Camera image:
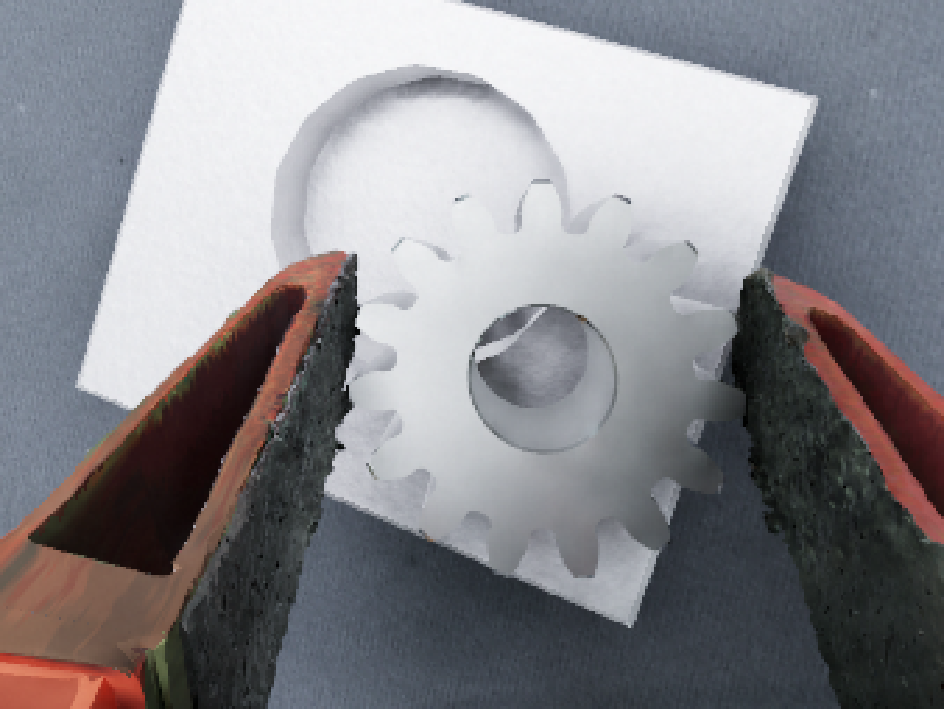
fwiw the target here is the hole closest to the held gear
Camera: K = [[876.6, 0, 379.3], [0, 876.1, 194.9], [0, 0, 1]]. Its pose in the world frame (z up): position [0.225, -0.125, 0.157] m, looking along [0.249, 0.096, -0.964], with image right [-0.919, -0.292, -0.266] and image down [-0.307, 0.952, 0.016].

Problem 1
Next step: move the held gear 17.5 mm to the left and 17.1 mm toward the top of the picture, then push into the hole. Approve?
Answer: No. Swing the held gear's tail end 8 degrees to the left and 4 degrees toward the bottom of the picture, pivoting on its leading end. Then make that move, and guide it straight in.
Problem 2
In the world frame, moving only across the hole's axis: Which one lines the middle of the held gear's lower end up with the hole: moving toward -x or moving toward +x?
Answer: +x
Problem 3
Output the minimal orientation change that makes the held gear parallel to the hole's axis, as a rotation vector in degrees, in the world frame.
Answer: [-7, 7, 0]
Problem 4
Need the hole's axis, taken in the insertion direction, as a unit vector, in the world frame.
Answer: [0.00, 0.00, -1.00]
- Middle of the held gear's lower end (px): x=530, y=350
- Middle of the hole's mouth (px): x=414, y=219
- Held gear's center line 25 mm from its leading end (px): x=542, y=378
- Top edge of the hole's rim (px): x=414, y=64
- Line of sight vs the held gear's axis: 7 degrees
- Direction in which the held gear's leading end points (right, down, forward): [0.12, 0.06, 0.99]
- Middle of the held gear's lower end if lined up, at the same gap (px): x=404, y=221
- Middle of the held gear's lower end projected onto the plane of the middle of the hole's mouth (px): x=534, y=342
